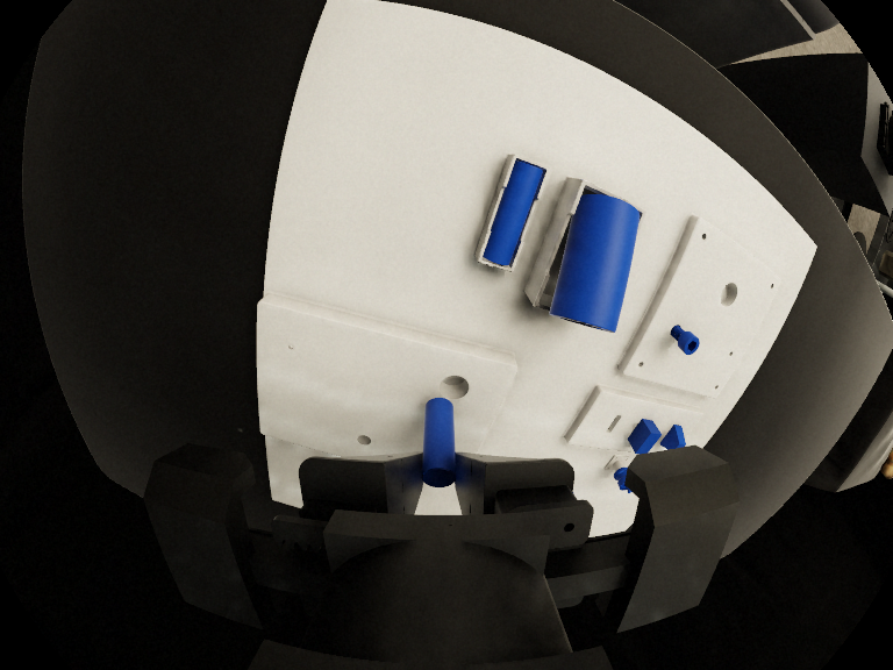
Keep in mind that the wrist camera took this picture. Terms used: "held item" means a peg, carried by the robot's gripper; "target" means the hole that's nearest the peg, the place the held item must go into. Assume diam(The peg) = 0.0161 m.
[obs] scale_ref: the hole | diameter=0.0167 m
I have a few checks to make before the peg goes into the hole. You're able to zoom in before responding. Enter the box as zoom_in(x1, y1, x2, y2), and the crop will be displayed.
zoom_in(370, 310, 550, 490)
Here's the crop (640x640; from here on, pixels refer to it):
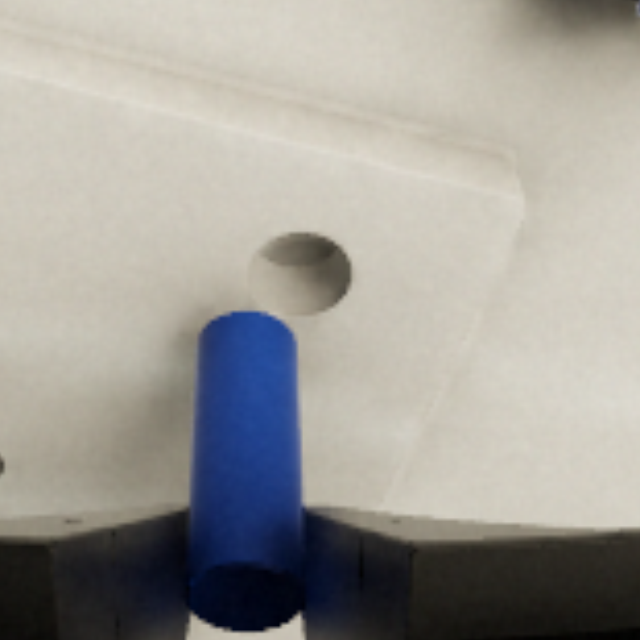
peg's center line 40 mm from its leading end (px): [246, 547]
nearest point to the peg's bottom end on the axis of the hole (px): [301, 309]
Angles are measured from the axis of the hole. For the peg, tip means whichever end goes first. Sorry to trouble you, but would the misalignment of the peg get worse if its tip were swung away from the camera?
No
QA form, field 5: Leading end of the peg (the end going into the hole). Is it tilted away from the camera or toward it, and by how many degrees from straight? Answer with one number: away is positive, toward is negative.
-3°
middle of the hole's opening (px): [299, 276]
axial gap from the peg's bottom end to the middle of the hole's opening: 8.5 mm
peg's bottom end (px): [246, 346]
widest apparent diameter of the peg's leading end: 101 px
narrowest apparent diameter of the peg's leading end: 74 px
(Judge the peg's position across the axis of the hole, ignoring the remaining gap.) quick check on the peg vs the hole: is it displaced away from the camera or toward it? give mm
away from the camera, 7.2 mm
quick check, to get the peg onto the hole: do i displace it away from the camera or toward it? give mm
toward the camera, 7.2 mm
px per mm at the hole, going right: 6.2
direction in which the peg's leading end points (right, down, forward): [-0.01, -0.52, 0.86]
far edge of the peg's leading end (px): [248, 382]
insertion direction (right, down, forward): [-0.02, -0.47, 0.88]
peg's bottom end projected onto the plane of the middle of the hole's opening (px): [246, 312]
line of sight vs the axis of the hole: 37°
